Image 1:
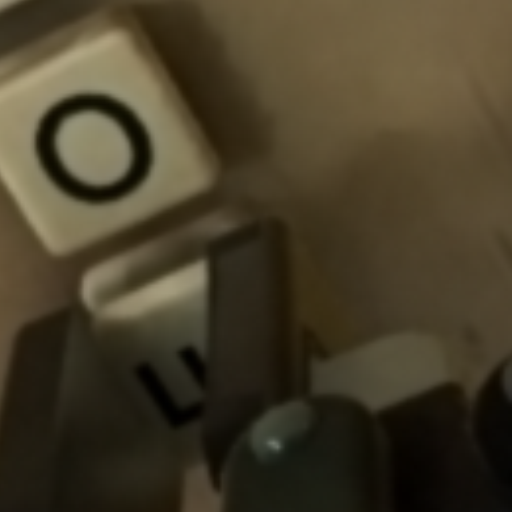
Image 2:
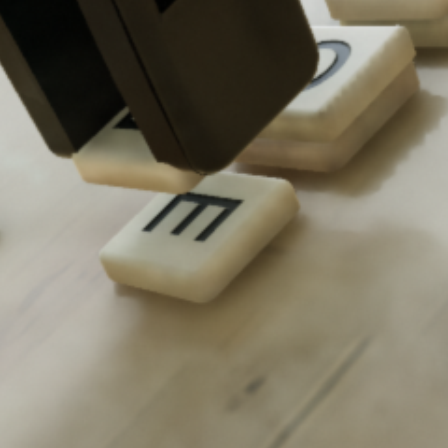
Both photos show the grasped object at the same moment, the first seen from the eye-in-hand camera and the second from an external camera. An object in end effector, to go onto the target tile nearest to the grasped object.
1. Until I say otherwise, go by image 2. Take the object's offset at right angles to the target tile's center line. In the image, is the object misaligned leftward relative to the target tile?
No
